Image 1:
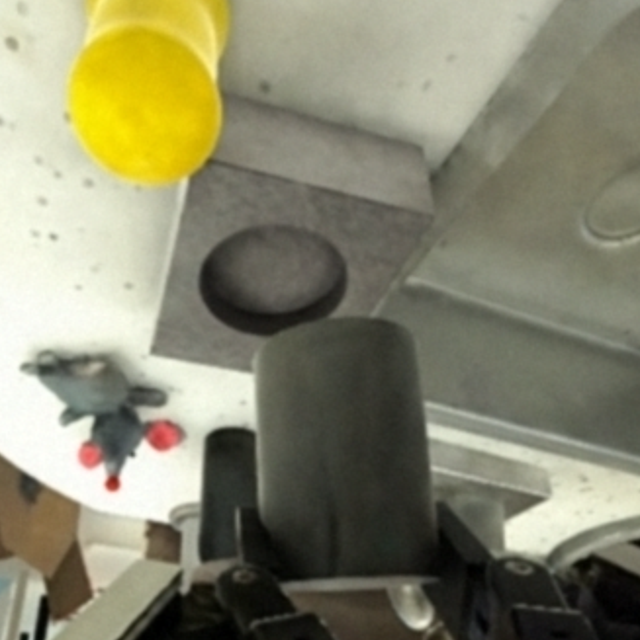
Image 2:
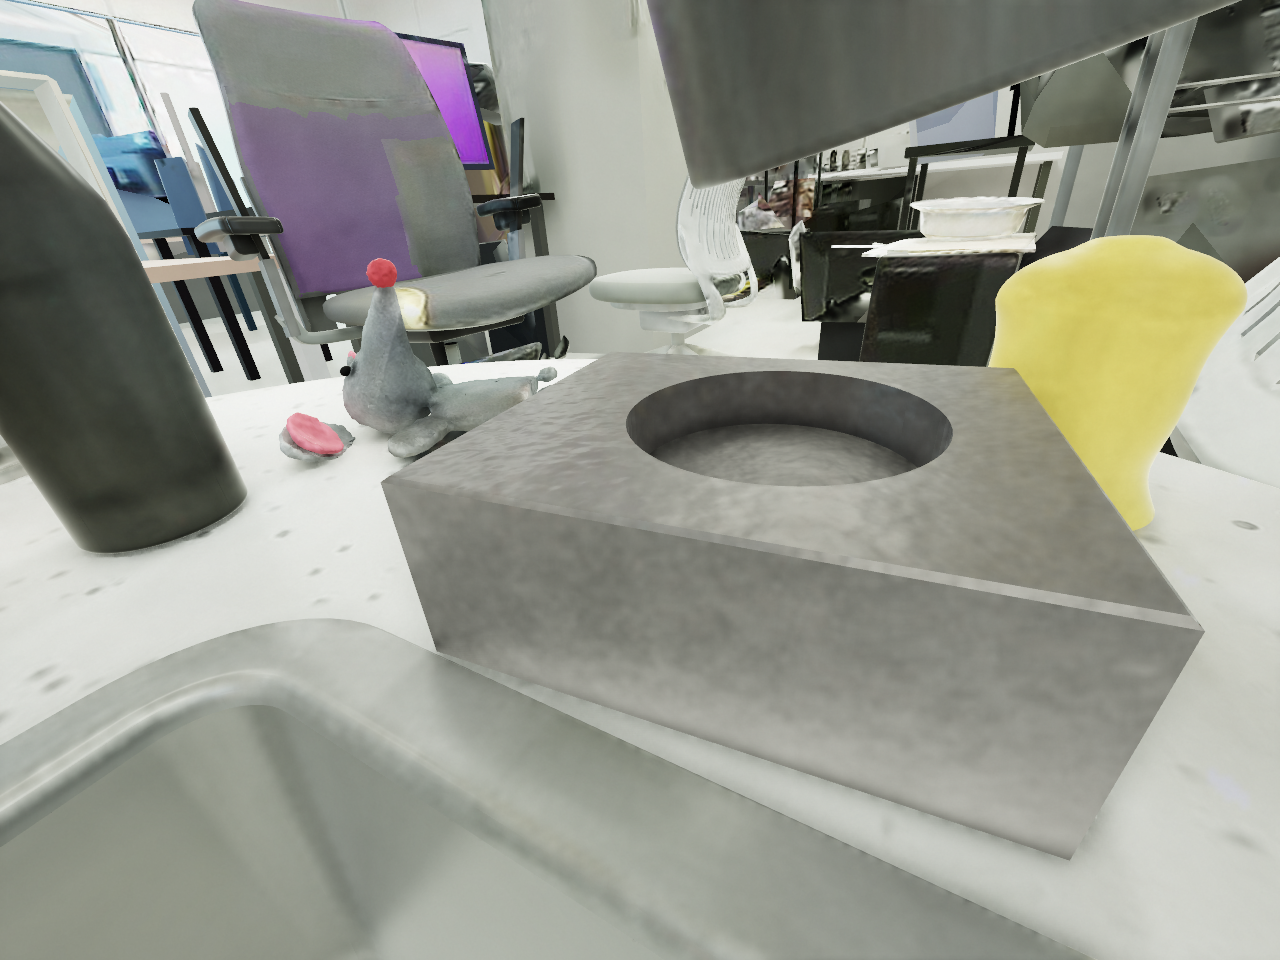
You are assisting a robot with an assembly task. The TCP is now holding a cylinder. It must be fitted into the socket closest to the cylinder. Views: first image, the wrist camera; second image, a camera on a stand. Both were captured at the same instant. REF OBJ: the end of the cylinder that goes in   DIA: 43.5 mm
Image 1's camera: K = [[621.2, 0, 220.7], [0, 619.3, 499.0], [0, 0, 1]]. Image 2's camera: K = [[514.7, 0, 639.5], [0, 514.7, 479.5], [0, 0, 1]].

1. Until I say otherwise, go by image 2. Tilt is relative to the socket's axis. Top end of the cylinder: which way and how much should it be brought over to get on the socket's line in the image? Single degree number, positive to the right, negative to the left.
13°
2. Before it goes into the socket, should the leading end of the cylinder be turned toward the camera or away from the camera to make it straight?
toward
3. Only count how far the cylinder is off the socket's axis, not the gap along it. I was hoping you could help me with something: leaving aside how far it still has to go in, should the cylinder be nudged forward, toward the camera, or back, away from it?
back
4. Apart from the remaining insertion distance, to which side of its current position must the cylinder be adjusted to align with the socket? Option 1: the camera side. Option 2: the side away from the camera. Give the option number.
2
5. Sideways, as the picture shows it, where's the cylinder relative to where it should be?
Too far right
